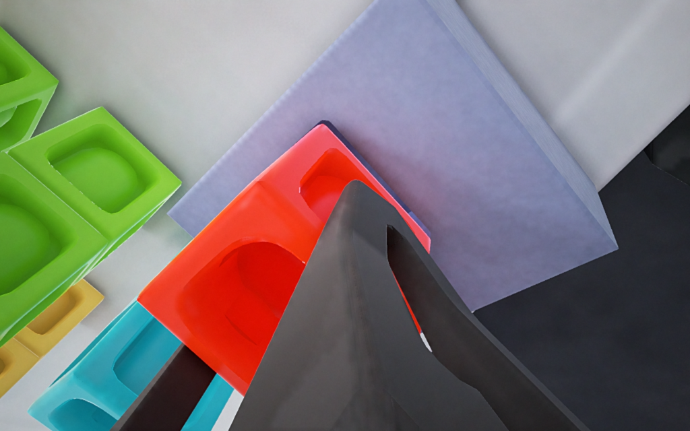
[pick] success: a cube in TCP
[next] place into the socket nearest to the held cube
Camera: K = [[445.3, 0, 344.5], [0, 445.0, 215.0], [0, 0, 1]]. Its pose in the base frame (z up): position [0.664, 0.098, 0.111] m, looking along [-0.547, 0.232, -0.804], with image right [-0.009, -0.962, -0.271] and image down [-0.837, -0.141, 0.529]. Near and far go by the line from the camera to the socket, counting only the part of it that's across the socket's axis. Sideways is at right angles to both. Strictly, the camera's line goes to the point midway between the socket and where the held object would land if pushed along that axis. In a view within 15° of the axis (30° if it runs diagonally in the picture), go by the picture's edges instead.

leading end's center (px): [324, 227]
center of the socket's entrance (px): [326, 218]
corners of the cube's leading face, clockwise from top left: [225, 215], [323, 119], [433, 239], [325, 314]
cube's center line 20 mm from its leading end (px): [303, 262]
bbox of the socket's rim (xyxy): [230, 116, 434, 296]
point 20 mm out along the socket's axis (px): [304, 258]
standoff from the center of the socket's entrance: 7.1 mm
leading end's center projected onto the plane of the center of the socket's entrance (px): [331, 214]
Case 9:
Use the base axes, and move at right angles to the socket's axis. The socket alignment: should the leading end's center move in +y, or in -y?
+y
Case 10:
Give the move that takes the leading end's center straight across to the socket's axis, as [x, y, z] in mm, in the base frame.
[-1.8, 1.6, 0.0]
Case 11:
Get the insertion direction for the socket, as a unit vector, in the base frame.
[0.00, 0.00, -1.00]
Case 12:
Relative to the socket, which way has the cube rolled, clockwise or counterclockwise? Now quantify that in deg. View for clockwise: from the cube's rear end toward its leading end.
counterclockwise, 1.9°
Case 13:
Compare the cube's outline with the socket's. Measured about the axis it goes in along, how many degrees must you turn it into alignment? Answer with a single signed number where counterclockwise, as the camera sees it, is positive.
-1.9 degrees
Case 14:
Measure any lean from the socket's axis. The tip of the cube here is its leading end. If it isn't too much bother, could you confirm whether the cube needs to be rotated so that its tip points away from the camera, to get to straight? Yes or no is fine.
No
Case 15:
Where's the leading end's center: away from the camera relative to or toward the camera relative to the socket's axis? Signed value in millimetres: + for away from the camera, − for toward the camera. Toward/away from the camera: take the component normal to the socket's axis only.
-2.3
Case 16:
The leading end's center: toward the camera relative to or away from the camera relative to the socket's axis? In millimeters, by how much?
toward, 2.3 mm
